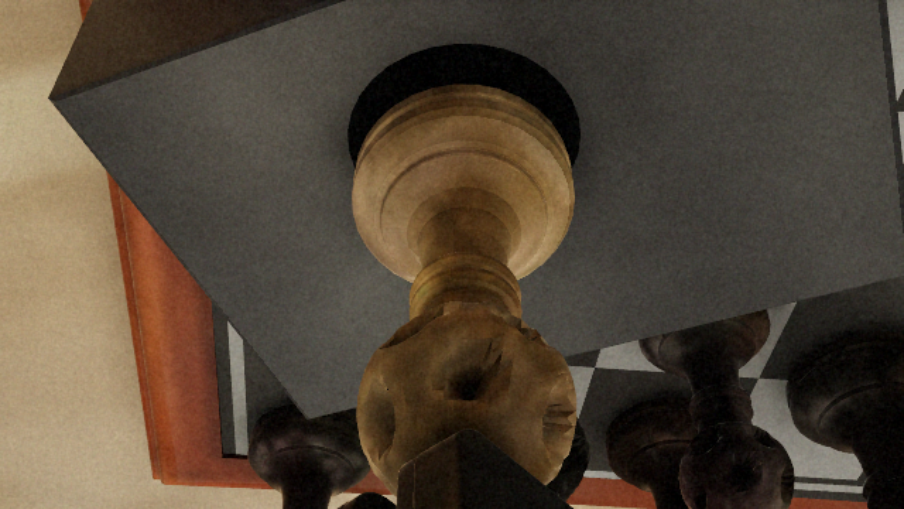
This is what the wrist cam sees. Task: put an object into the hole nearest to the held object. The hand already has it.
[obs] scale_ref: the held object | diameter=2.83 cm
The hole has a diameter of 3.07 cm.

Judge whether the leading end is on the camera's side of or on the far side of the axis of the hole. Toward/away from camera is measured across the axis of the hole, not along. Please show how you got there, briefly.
Leading end at [462, 177], hole at [464, 142]
Gap along the axis ≈ 3.9 mm
Pushed straight in, it lands at [462, 158]
Its miss has a component of 15.9 px away from the camera
Scale that way ≈ 5.84 px/mm
Offset = 15.9 / 5.84 = 2.7 mm
So: Far side

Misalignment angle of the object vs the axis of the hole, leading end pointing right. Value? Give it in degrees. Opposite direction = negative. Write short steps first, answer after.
Leading end at [462, 177]
30 mm back along its center line: [468, 325]
If it were straight, that would be at [465, 353]
The difference has a component of 3.6 px right
At about 9.09 px/mm, that's 3.6 / 9.09 = 0.4 mm
Its back end leans asin(0.4 / 30) = 1° that way, so its leading end points left
So: -1

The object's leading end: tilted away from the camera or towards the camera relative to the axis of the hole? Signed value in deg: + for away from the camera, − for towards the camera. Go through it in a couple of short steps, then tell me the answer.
If it were straight, the object would be seen about 41° from end-on
It's seen about 32° from end-on
Its back end leans 41 - 32 = 9° towards the camera, so its leading end points away from the camera
So: +9
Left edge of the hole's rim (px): [347, 144]
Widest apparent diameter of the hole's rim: 232 px
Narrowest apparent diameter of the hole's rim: 182 px
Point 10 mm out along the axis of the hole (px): [464, 192]
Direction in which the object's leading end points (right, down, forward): [-0.01, -0.59, 0.80]
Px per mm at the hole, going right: 7.5
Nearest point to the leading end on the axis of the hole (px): [464, 161]
